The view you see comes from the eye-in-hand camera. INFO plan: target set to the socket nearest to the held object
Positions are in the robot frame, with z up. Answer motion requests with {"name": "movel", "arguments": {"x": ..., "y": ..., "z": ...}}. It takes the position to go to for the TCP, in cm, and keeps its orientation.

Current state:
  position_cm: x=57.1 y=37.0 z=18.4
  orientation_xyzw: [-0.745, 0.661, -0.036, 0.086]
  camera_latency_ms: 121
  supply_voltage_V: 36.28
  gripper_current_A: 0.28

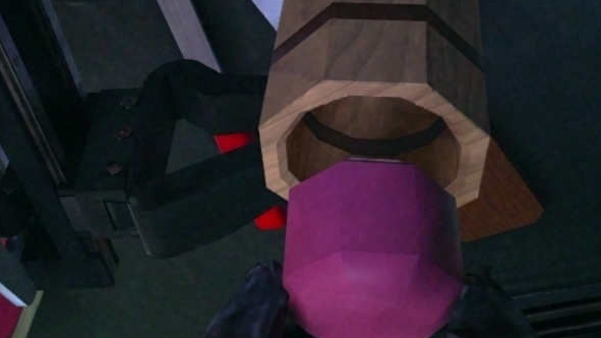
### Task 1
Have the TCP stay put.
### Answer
{"name": "movel", "arguments": {"x": 57.1, "y": 37.0, "z": 18.4}}
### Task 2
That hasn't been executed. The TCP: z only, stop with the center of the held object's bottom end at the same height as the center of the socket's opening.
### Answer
{"name": "movel", "arguments": {"x": 57.1, "y": 37.0, "z": 17.1}}
